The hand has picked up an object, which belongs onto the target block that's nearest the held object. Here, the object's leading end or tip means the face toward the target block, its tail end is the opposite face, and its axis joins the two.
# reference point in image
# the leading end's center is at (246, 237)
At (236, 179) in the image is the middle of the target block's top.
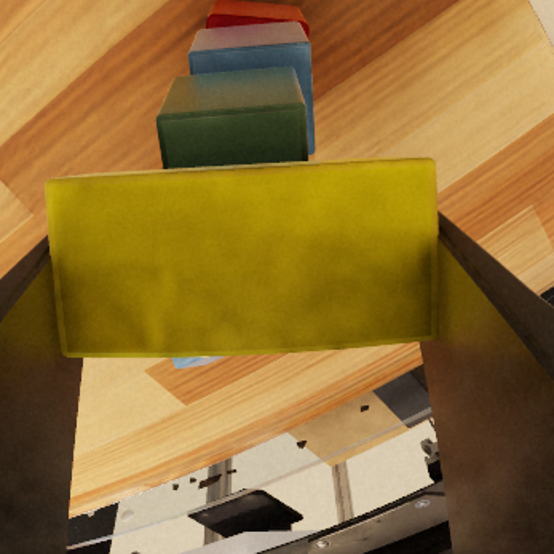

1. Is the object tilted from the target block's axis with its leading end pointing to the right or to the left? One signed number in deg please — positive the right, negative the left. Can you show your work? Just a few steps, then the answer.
Leading end at (246, 237)
20 mm back along its center line: (244, 255)
If it were straight, that would be at (246, 301)
The difference has a component of 2.8 px to the left
At about 6.11 px/mm, that's 2.8 / 6.11 = 0.5 mm
Its tail end leans asin(0.5 / 20) = 1° that way, so its leading end points to the right
Answer: 1
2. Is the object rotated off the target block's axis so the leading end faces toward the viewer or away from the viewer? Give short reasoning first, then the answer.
If it were straight, the object would be seen about 32° from end-on
It's seen about 8° from end-on
Its tail end leans 32 - 8 = 24° toward the viewer, so its leading end points away from the viewer
Answer: Away
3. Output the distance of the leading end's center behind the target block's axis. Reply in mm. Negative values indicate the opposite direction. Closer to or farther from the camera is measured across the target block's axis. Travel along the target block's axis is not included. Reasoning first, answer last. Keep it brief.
Leading end at (246, 237), target block at (236, 179)
Gap along the axis ≈ 6.9 mm
Pushed straight on, it lands at (246, 220)
Its miss has a component of 41.0 px away from the viewer
Scale that way ≈ 4.35 px/mm
Offset = 41.0 / 4.35 = 9.4 mm
Answer: 9.4
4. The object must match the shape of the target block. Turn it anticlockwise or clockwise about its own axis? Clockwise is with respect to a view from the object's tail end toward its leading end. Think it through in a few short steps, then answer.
Across its leading end, its midline runs from (97, 244) to (396, 228)
Matched to the target block, that would run from (98, 248) to (396, 223)
So it's rolled about 2° clockwise
Answer: Anticlockwise
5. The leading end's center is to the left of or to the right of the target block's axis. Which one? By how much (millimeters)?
Right, 2.1 mm
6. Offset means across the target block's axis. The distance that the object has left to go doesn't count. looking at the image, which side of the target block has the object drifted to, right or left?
right
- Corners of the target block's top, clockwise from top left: (154, 117), (305, 104), (311, 234), (176, 245)
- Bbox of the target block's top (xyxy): [154, 104, 311, 245]
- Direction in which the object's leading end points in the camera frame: [0.03, -0.02, 1.00]
